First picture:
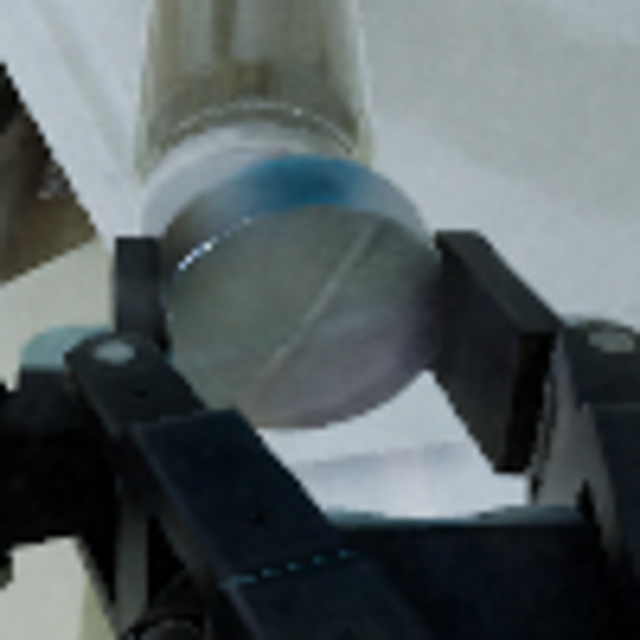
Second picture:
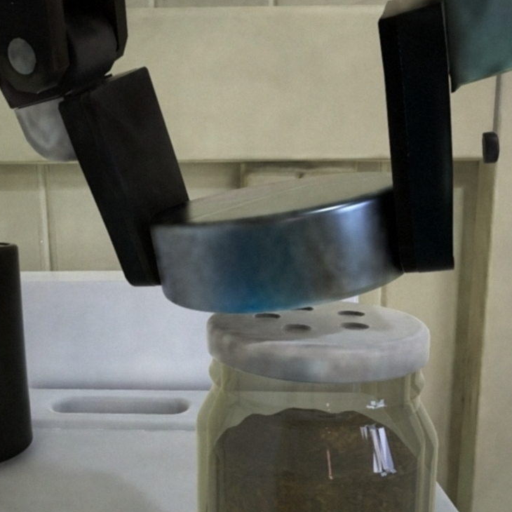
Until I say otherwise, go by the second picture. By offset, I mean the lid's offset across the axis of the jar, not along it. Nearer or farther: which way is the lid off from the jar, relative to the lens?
Farther

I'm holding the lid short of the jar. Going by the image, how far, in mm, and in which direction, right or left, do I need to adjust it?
5.4 mm, right

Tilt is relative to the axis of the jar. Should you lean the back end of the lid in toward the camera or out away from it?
away

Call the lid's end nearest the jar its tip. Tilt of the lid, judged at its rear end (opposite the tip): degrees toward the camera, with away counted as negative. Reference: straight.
8°

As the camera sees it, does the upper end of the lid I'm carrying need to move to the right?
Yes
